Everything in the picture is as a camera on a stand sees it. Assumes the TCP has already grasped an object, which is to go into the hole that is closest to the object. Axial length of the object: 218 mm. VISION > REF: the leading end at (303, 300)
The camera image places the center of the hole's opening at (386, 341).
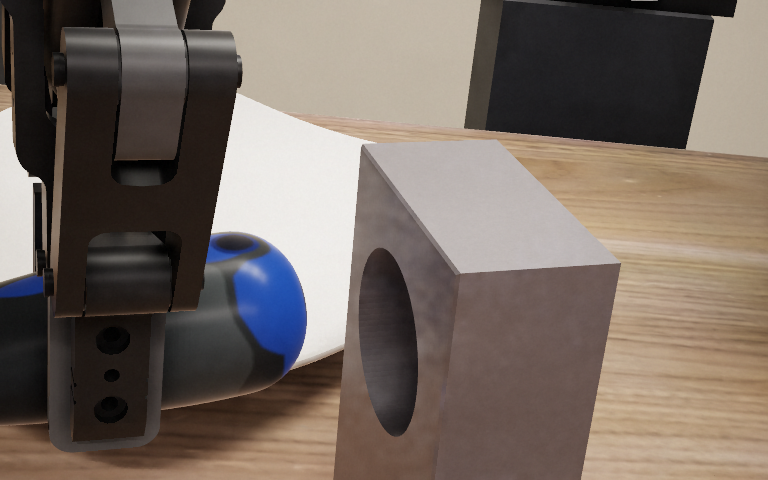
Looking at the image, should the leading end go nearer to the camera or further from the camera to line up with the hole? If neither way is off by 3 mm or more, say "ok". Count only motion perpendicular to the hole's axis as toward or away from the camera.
nearer
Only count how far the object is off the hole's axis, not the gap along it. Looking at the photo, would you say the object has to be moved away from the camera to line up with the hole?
No
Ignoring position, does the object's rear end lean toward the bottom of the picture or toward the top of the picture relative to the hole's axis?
down
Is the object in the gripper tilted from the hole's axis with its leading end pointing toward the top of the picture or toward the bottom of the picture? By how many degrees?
up, 6.2°
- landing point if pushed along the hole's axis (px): (374, 295)
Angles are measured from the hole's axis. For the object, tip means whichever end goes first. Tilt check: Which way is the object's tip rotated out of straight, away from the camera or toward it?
The tip is rotated 2.5° toward the camera.
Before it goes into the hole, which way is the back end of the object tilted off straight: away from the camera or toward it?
The back end is tilted 2.5° away from the camera.
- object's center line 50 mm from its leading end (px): (77, 340)
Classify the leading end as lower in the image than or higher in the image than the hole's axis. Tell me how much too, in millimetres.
higher, 10.7 mm
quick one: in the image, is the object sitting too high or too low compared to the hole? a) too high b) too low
a
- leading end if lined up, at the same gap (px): (312, 347)
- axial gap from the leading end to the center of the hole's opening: 17.0 mm
